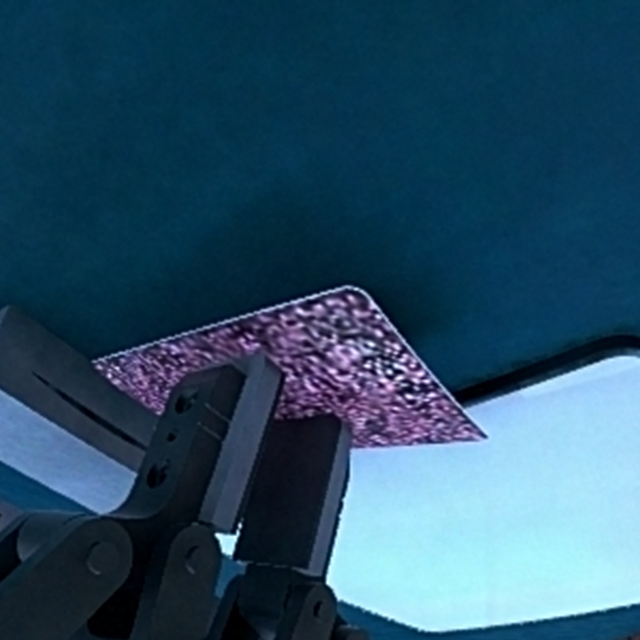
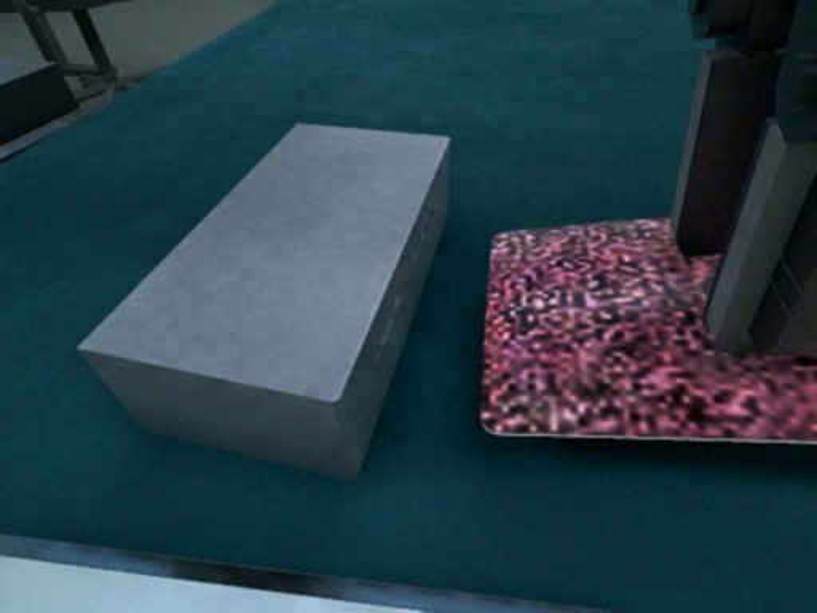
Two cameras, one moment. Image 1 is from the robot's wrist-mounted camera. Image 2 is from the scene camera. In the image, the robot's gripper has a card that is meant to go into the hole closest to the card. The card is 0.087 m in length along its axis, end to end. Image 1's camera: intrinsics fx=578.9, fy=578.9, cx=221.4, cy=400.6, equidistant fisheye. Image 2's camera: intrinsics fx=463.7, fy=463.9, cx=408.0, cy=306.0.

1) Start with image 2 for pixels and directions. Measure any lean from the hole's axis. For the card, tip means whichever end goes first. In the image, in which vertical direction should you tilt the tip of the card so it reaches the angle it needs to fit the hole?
Up

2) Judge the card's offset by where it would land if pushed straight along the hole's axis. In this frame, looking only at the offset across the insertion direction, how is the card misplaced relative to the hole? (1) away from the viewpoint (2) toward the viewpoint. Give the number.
2

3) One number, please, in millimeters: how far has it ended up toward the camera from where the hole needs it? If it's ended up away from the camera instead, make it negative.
+3.3 mm

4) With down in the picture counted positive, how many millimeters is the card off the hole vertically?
7.2 mm

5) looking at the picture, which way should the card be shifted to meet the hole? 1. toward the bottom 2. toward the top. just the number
2

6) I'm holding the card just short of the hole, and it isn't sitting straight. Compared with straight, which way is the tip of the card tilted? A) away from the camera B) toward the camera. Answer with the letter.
A
